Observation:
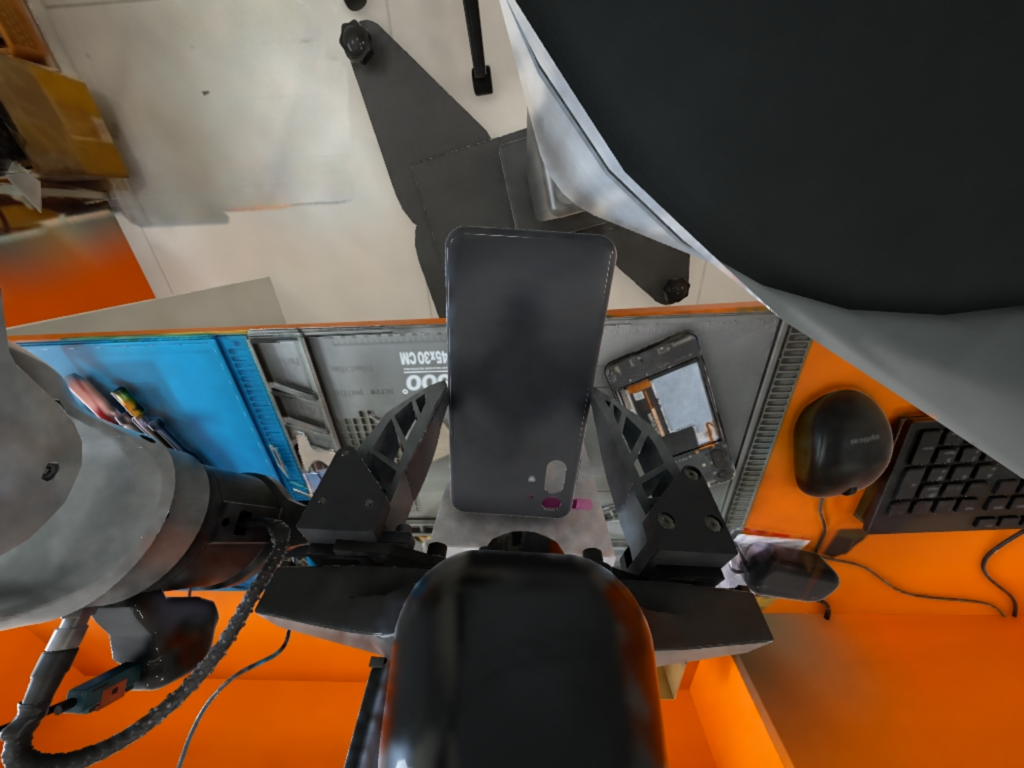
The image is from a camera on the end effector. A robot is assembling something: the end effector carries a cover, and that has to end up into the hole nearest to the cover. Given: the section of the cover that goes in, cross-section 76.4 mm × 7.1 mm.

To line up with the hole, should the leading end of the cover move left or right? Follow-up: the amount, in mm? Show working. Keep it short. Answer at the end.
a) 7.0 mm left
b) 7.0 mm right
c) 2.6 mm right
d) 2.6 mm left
Leading end at (510, 513), hole at (522, 500)
Gap along the axis ≈ 2.4 mm
Pushed straight in, it lands at (510, 516)
Its miss has a component of 10.6 px left
Scale that way ≈ 1.51 px/mm
Offset = 10.6 / 1.51 = 7.0 mm
Answer: b
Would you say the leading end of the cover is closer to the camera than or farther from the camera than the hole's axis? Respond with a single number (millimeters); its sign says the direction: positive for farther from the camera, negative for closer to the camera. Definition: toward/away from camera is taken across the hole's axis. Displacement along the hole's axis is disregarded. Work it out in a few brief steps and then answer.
Leading end at (510, 513), hole at (522, 500)
Gap along the axis ≈ 2.4 mm
Pushed straight in, it lands at (510, 516)
Its miss has a component of 16.9 px closer to the camera
Scale that way ≈ 1.17 px/mm
Offset = 16.9 / 1.17 = 14.4 mm
Answer: -14.4
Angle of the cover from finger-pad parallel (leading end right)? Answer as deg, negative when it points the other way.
-1
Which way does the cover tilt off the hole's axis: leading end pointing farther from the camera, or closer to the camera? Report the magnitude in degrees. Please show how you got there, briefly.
If it were straight, the cover would be seen about 43° from end-on
It's seen about 44° from end-on
Its rear end leans 44 - 43 = 1° farther from the camera, so its leading end points closer to the camera
Answer: closer, 1°
